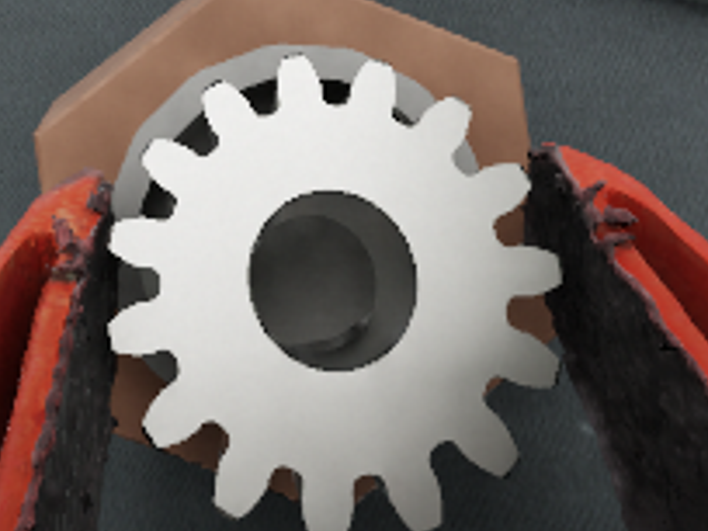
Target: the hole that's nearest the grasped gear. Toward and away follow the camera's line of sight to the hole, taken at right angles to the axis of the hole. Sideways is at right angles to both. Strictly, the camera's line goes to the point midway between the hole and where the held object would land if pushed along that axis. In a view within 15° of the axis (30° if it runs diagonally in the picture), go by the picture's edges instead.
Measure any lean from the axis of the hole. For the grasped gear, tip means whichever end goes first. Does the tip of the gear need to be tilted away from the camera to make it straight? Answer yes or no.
no
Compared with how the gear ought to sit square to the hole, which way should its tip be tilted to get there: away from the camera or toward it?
Toward it
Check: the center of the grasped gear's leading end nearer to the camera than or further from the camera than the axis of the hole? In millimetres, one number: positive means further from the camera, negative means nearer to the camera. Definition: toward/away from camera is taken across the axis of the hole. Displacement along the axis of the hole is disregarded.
0.4
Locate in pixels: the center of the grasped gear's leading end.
(312, 281)
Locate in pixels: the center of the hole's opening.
(300, 238)
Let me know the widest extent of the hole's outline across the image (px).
325 px
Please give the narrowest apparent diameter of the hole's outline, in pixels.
316 px
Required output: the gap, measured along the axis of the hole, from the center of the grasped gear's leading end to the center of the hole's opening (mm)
13.0 mm
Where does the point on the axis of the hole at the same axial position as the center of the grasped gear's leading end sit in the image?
(316, 276)
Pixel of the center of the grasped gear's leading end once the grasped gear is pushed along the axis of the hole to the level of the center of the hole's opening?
(296, 243)
